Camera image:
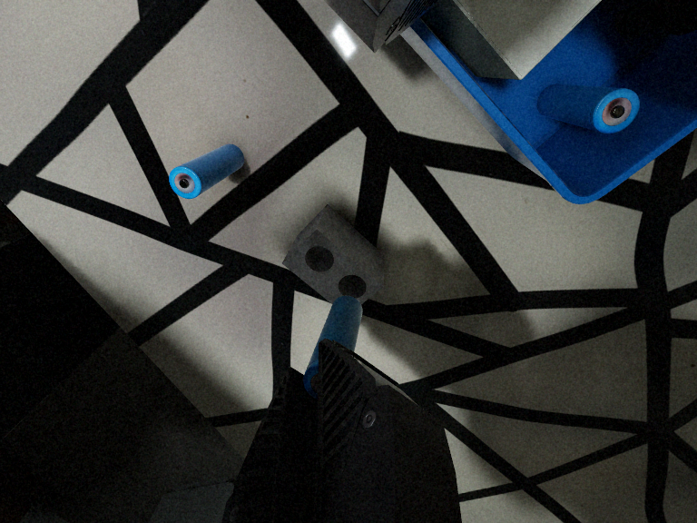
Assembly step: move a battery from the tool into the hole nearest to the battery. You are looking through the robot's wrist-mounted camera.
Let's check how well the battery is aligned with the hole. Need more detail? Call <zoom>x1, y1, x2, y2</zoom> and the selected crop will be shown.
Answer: <zoom>250, 230, 430, 410</zoom>
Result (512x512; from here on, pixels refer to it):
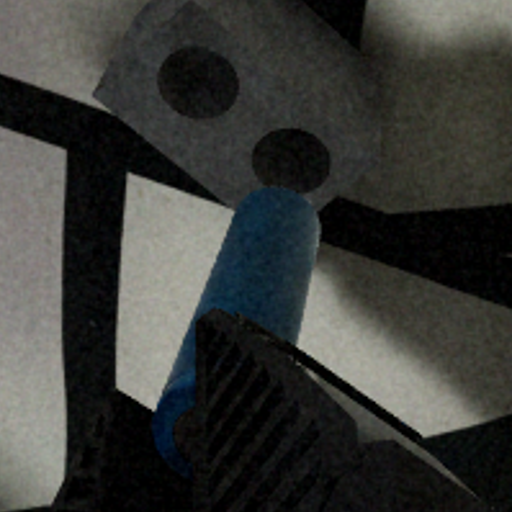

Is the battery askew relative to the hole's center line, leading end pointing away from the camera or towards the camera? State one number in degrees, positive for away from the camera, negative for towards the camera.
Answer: +9.3

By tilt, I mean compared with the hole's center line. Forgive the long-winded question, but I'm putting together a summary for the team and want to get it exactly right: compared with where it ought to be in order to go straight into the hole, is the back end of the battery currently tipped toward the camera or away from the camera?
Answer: Toward

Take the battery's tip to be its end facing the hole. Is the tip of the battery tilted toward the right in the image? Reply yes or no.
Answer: yes

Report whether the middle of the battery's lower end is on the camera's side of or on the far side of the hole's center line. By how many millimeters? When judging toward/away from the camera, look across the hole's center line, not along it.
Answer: camera's side, 7.2 mm

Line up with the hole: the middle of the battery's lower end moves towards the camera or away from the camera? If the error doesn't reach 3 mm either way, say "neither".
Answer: away
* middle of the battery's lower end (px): [276, 225]
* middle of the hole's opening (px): [291, 162]
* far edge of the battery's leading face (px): [270, 263]
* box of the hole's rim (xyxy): [251, 128, 330, 195]
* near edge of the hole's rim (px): [296, 128]
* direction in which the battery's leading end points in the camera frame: [0.13, -0.33, 0.94]
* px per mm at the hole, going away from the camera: 3.4
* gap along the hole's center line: 35.2 mm
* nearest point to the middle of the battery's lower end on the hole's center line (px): [276, 253]
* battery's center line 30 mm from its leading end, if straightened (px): [260, 325]
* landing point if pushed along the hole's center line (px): [291, 136]
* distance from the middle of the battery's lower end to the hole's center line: 7.3 mm
